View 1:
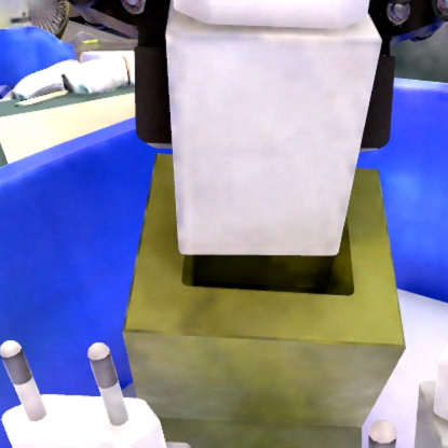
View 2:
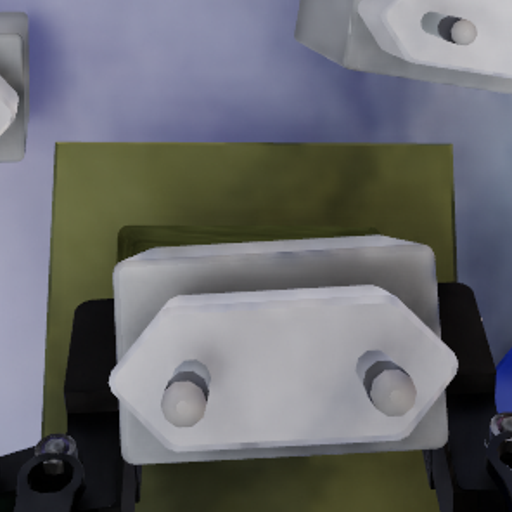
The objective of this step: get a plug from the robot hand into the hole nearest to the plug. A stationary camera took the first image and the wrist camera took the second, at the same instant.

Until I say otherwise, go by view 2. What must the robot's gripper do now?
Swing the plug's back end 9° up in the image, pivoting on its leading end. Twist it 4° clockwise, as seen from its back end. Move the plug 0.0035 m left. Then guide it straight in.
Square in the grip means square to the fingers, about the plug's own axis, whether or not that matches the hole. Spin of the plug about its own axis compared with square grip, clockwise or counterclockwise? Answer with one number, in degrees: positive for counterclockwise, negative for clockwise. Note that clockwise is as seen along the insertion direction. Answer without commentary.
0
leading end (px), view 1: (256, 226)
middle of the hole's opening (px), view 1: (269, 247)
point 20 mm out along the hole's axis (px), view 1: (277, 188)
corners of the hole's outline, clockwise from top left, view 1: (190, 203), (346, 214), (355, 296), (180, 285)
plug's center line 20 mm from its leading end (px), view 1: (261, 153)
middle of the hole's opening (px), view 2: (248, 314)
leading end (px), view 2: (271, 317)
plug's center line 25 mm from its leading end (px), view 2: (274, 333)
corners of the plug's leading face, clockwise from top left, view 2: (144, 248), (388, 234), (400, 389), (152, 402)
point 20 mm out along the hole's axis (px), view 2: (245, 304)
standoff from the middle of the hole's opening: 0.0065 m
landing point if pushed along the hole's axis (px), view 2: (271, 320)
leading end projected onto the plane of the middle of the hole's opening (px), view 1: (255, 244)
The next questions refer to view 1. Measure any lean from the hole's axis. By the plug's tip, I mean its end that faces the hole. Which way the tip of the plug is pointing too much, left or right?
It points too much to the right.
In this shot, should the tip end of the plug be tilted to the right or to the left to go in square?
It should be tilted to the left.
